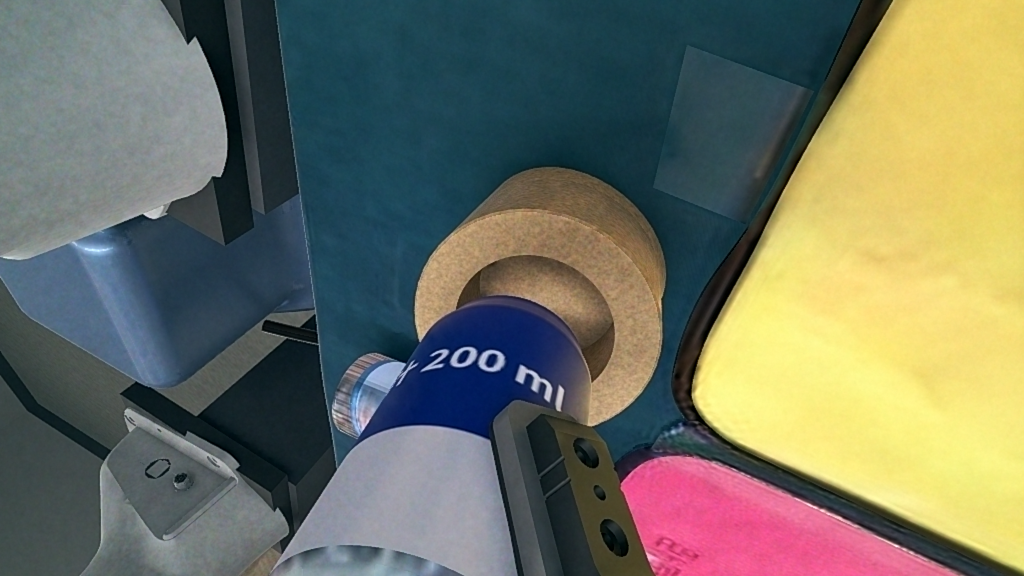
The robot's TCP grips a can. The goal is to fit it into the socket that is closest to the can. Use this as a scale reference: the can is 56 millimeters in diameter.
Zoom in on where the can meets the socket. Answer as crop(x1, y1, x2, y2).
crop(350, 136, 790, 576)
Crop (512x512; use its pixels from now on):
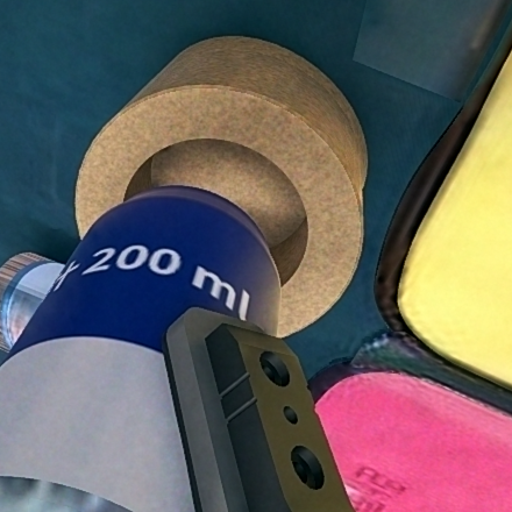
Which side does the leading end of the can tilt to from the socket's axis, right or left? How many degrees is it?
2 degrees left
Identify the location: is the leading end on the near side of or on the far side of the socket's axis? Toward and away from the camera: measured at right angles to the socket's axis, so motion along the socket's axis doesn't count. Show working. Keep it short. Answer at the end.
Leading end at (185, 261), socket at (212, 227)
Gap along the axis ≈ 14.4 mm
Pushed straight in, it lands at (195, 237)
Its miss has a component of 15.9 px to the far side
Scale that way ≈ 2.85 px/mm
Offset = 15.9 / 2.85 = 5.6 mm
Final answer: far side
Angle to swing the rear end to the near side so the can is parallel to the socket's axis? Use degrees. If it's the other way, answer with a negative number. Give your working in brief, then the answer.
If it were straight, the can would be seen about 34° from end-on
It's seen about 36° from end-on
Its rear end leans 36 - 34 = 2° to the far side, so its leading end points to the near side
Final answer: 2
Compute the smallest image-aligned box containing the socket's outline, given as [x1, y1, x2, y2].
[122, 139, 307, 306]
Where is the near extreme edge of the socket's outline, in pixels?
(246, 146)
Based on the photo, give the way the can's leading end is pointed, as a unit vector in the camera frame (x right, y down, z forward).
[0.20, -0.44, 0.87]
